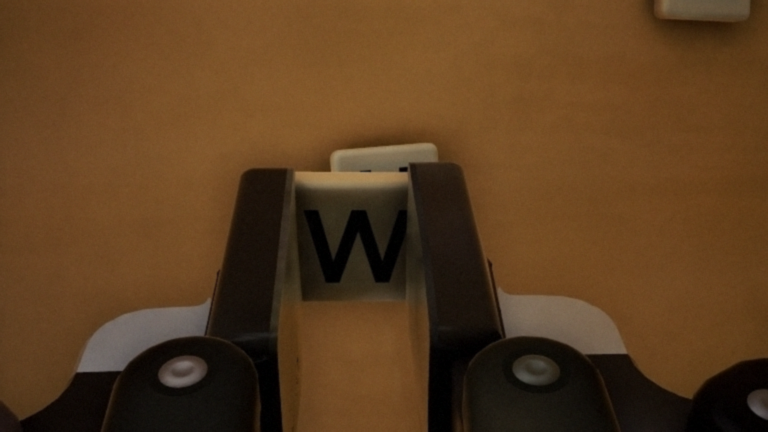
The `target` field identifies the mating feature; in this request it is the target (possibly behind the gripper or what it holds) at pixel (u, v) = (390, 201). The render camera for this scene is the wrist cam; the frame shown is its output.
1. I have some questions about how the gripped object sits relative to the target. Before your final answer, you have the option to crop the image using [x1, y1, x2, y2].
[90, 10, 470, 390]
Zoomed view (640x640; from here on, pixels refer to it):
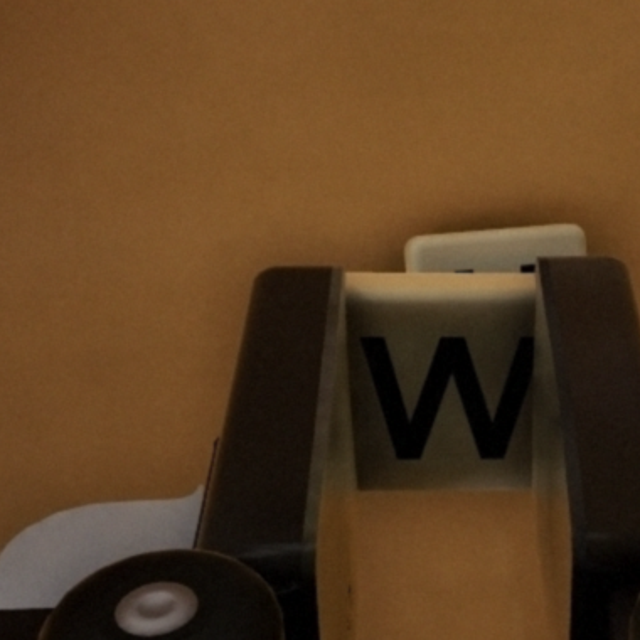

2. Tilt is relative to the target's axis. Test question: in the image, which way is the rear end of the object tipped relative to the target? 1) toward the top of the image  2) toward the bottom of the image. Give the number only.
2

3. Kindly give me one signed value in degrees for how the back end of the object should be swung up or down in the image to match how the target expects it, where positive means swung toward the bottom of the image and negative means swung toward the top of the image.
-23°

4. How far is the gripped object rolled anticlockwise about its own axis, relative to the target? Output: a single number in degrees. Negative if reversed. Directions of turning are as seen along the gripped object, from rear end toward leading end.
-2

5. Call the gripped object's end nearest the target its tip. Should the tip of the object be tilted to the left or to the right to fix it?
The tip should be tilted to the left.

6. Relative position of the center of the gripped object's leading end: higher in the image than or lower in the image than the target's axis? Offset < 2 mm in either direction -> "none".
none

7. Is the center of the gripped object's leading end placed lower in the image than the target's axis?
yes

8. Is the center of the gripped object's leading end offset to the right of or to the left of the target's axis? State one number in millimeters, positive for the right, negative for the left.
-12.5

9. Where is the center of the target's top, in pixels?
(506, 321)

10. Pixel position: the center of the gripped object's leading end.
(446, 371)

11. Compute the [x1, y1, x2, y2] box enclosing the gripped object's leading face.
[328, 267, 566, 468]

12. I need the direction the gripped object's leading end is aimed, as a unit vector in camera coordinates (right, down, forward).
[-0.05, -0.48, 0.88]

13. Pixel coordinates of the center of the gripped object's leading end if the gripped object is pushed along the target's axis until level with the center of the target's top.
(385, 338)
